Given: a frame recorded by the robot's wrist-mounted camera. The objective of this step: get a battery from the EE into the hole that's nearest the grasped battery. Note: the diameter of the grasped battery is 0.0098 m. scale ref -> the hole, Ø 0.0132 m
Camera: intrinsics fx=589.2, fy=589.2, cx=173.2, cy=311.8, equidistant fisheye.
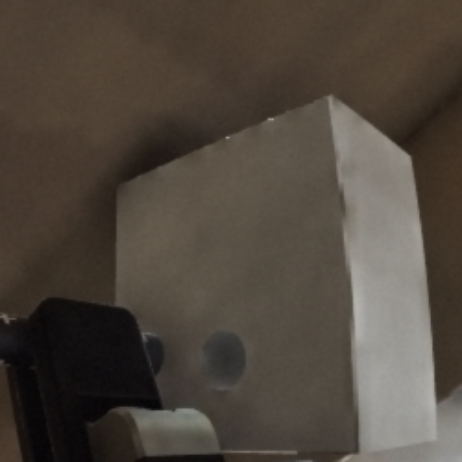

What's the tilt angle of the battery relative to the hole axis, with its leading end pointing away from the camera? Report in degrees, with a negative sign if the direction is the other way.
-5
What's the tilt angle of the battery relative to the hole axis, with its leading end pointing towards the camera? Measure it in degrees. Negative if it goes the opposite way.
+5
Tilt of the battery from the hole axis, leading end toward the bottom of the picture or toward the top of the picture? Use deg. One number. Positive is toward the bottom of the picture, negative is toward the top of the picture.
+1
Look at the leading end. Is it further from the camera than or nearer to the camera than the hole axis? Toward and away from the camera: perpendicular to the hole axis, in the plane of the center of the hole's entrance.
further
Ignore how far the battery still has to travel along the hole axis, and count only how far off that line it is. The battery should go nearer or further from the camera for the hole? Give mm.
Nearer, 9.4 mm.
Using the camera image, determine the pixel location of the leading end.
(152, 356)
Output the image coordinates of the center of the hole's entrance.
(222, 360)
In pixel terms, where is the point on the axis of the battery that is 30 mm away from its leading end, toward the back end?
(26, 342)
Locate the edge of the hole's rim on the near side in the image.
(245, 362)
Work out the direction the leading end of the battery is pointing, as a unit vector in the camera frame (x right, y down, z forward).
[0.77, 0.13, 0.62]
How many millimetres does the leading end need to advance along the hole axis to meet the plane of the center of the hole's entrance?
12.3 mm
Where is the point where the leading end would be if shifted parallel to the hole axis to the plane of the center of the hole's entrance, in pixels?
(192, 360)
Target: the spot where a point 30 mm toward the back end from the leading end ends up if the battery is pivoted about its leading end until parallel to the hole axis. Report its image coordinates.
(32, 345)
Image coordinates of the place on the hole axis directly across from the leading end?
(183, 356)
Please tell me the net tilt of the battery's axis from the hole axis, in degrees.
5 degrees
